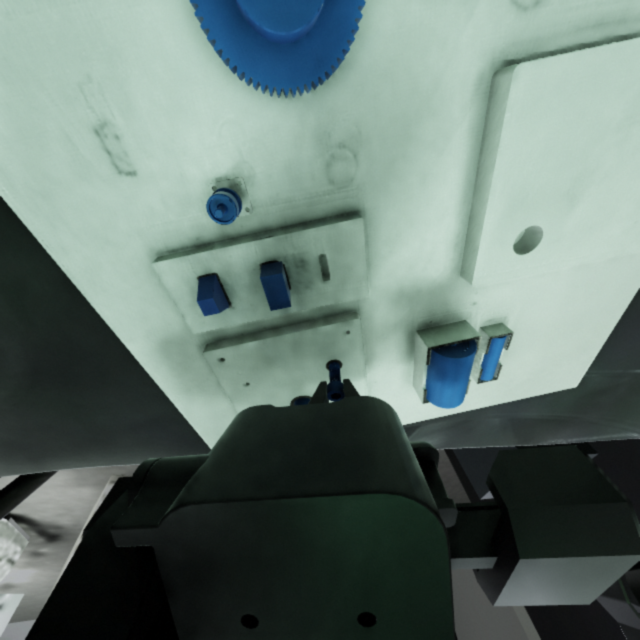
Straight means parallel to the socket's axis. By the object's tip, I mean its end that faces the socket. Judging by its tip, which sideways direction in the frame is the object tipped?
Right
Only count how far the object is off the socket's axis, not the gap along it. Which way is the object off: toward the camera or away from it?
Toward the camera, 4.8 mm.
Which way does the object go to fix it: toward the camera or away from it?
Away from the camera, 4.8 mm.
